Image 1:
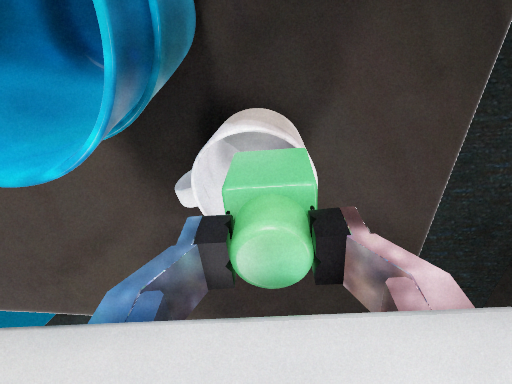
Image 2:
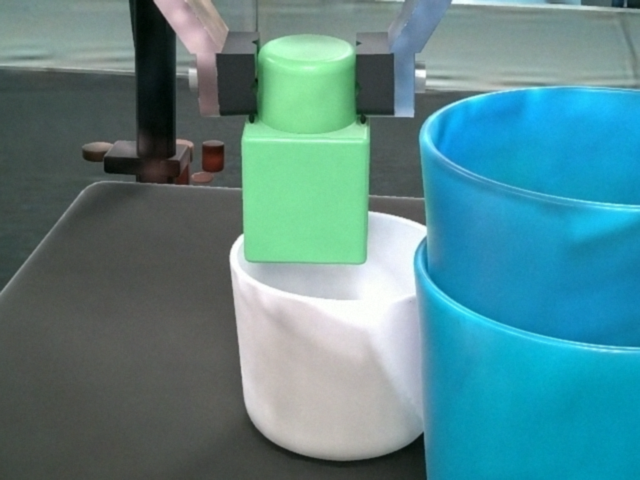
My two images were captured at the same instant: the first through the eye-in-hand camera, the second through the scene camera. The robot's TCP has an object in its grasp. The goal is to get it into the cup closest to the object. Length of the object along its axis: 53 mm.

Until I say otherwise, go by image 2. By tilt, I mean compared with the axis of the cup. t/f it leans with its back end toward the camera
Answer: true

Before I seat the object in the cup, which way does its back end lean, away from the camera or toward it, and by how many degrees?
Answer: Toward the camera, by 4 degrees.

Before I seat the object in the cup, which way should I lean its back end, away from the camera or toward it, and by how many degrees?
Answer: Away from the camera, by 4 degrees.

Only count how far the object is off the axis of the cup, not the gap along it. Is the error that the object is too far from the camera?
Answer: No

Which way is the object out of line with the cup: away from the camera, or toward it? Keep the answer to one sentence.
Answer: It is out of line toward the camera.

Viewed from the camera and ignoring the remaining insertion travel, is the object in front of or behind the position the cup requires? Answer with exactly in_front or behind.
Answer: in_front

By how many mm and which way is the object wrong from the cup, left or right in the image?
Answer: 10.3 mm left

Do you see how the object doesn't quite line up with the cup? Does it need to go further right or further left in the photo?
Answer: It needs to go further right.

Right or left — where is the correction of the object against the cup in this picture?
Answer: Right
